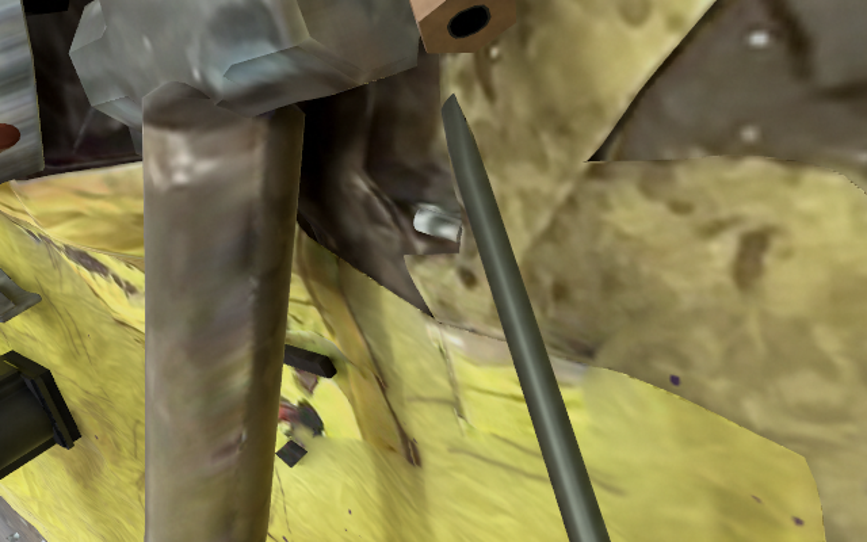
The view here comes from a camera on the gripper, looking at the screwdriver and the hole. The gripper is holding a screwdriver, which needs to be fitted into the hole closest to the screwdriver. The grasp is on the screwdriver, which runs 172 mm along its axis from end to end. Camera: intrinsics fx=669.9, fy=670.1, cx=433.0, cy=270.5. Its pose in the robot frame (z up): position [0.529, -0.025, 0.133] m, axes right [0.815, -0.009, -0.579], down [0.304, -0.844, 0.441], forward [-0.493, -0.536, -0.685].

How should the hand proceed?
Swing the screwdriver's rear end 8° to the far side, pivoting on its leading end. Shift the screwdriver 7 mm right and 9 mm to the near side. Then push it straight in.
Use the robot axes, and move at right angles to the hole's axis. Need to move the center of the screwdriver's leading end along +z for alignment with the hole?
yes
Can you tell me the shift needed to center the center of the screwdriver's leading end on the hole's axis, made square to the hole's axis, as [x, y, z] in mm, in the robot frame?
[7.2, 8.5, 1.8]
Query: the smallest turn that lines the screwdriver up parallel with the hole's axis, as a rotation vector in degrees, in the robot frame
[6, 3, -5]
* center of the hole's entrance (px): [469, 22]
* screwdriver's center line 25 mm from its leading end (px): [491, 238]
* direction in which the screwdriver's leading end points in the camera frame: [-0.25, -0.88, 0.40]
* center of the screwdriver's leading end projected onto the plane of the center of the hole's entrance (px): [436, 69]
